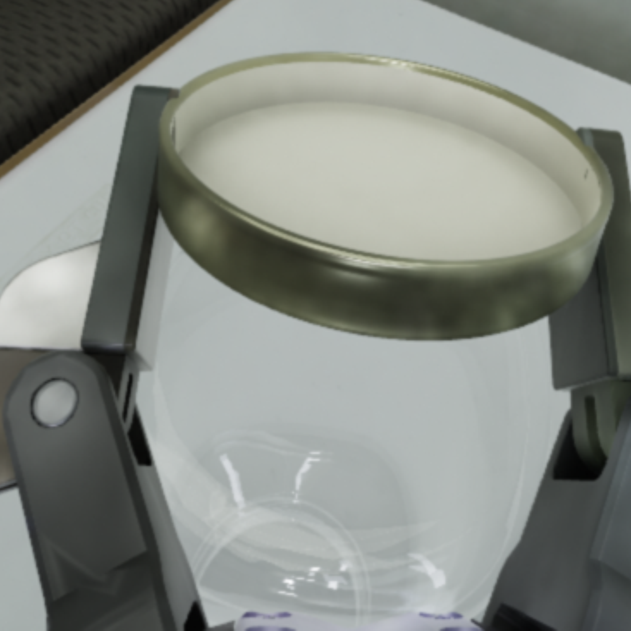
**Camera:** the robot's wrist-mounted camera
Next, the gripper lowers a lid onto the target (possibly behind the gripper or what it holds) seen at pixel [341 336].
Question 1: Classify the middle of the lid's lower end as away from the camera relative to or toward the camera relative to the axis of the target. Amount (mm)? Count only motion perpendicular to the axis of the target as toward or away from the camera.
4 mm away
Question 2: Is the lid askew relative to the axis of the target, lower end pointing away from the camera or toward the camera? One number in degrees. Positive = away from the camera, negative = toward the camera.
-18
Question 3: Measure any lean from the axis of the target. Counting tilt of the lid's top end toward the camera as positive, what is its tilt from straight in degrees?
-18°
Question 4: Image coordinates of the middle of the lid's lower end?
(378, 194)
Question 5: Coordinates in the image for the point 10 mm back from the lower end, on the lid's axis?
(388, 136)
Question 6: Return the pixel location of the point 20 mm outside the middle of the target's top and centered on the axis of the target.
(357, 271)
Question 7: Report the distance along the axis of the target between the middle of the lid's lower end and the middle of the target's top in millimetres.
35 mm
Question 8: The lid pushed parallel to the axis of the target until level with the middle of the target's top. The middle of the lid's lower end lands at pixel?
(347, 319)
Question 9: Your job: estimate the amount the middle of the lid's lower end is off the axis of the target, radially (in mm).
4
